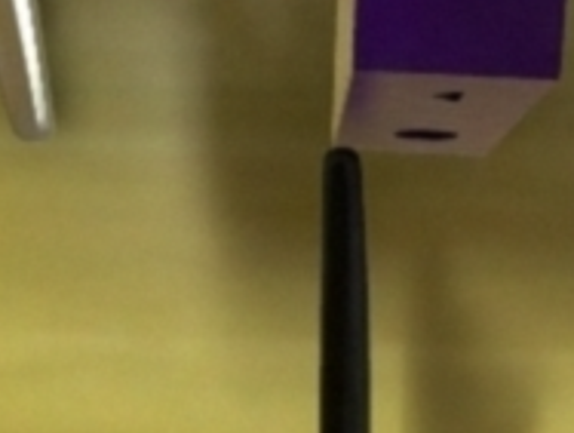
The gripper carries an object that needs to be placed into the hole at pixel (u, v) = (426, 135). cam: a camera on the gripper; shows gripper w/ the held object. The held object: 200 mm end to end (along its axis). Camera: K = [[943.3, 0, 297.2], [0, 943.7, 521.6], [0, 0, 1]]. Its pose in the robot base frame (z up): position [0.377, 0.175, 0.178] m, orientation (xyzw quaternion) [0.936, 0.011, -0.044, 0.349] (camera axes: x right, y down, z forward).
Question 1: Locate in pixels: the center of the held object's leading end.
(341, 147)

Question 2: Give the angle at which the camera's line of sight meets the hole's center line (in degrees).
76

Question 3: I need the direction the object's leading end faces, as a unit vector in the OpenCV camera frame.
[-0.02, -0.99, -0.14]

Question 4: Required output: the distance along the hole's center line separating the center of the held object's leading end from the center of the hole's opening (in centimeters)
0.17

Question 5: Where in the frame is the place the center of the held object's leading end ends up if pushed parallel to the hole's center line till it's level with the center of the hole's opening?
(342, 131)

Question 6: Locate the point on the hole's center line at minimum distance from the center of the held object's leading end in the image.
(425, 150)

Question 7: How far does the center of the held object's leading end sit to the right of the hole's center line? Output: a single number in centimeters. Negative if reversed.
-0.98

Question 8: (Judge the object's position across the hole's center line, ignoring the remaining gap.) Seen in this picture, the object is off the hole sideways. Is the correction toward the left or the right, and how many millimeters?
Toward the right, 9.8 mm

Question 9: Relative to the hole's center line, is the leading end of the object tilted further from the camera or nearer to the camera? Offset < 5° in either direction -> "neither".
neither

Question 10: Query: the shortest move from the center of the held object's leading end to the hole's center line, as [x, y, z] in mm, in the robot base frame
[9.8, -0.4, -0.6]

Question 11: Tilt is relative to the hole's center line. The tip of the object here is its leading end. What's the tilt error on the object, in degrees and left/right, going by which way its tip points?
3° left

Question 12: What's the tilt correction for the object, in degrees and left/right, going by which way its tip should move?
3° right

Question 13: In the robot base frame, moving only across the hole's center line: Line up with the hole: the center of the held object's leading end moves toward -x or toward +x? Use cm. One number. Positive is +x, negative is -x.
0.98

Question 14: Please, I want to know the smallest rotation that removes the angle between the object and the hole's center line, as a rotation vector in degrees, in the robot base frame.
[1, -2, -3]
